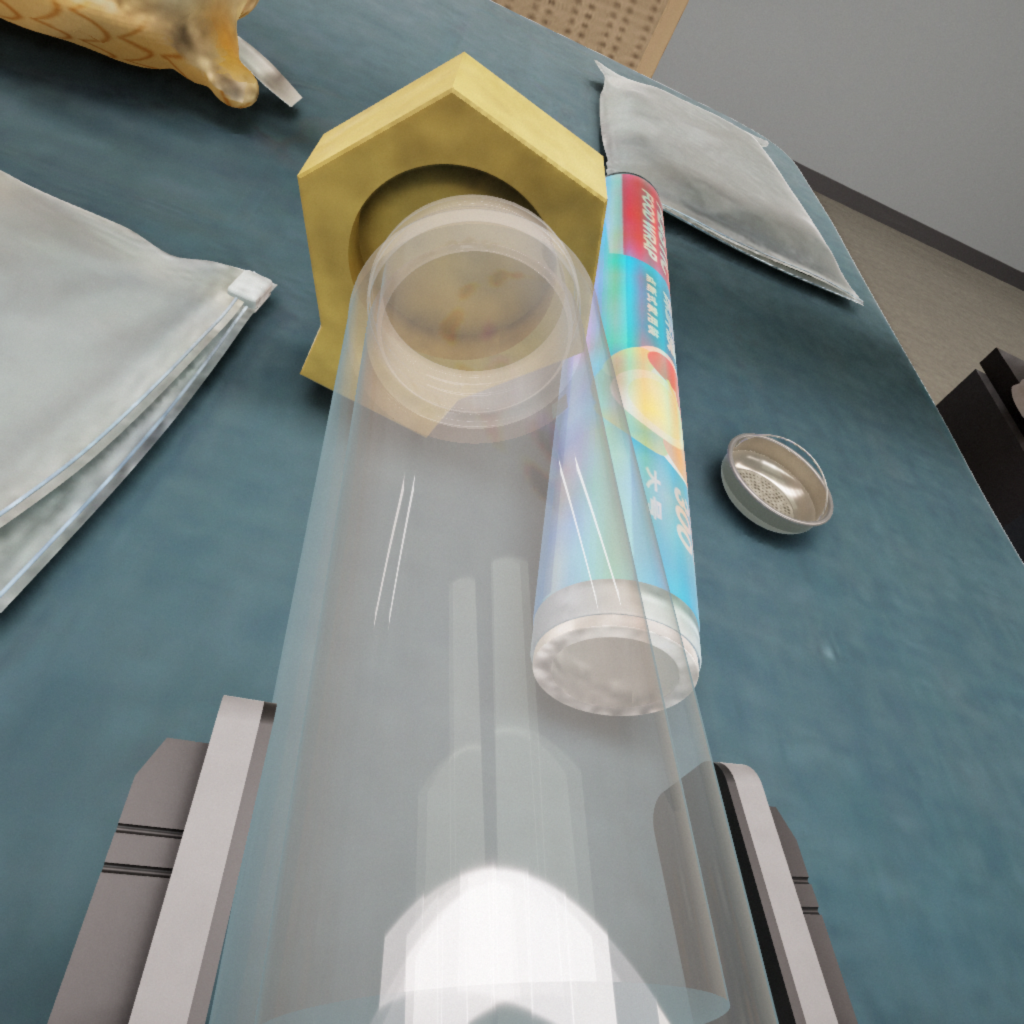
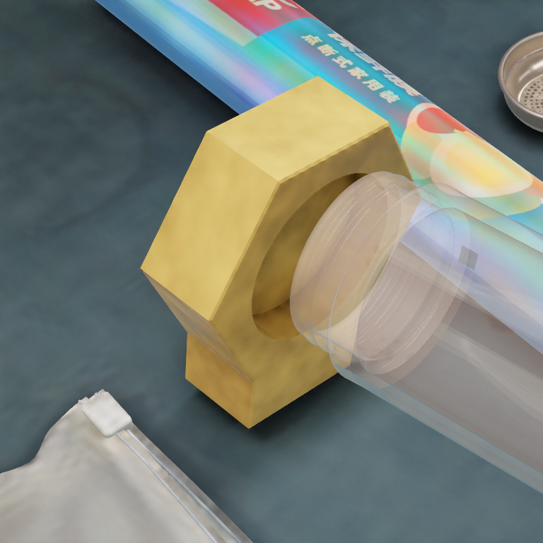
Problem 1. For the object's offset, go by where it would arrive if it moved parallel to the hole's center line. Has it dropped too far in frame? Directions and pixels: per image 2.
No
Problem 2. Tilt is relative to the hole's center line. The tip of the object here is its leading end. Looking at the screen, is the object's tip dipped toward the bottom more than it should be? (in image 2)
Yes
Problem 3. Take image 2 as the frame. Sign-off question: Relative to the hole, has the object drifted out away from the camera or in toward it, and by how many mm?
Out away from the camera, 5 mm
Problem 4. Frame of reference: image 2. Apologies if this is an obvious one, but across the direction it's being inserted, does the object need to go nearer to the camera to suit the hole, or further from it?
nearer
